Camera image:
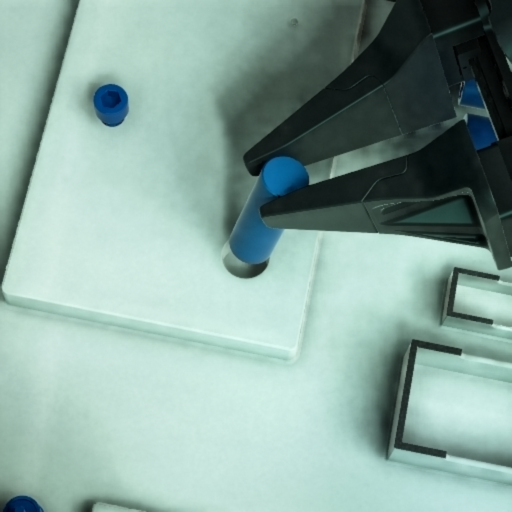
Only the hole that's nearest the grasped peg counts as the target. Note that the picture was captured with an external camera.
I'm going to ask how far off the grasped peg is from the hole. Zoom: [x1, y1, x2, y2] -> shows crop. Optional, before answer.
[210, 140, 390, 320]
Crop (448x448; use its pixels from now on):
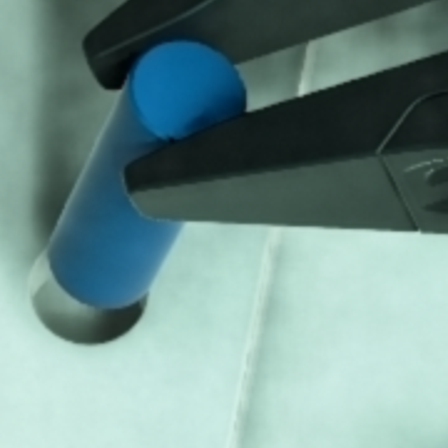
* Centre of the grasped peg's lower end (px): [101, 260]
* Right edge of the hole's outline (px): [147, 294]
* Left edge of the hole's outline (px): [29, 281]
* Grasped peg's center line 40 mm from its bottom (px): [171, 124]
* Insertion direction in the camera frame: [-0.04, 0.34, 0.94]
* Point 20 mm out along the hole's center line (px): [93, 238]
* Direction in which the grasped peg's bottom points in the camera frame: [-0.23, 0.43, 0.87]
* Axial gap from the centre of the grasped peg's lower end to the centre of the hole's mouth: 10.4 mm
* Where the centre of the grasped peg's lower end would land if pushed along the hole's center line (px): [99, 285]
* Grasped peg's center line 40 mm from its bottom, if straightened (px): [113, 151]

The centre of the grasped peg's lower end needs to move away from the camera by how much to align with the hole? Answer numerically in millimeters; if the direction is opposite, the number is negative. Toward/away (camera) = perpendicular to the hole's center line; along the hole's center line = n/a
-0.6

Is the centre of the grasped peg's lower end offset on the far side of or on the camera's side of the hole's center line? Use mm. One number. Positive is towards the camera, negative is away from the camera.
-0.6

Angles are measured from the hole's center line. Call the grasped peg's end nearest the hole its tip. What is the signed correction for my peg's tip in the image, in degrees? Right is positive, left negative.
10°

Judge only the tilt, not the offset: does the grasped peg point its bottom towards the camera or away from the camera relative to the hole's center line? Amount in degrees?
Towards, 7 deg

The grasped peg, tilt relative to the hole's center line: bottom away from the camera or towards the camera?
Towards
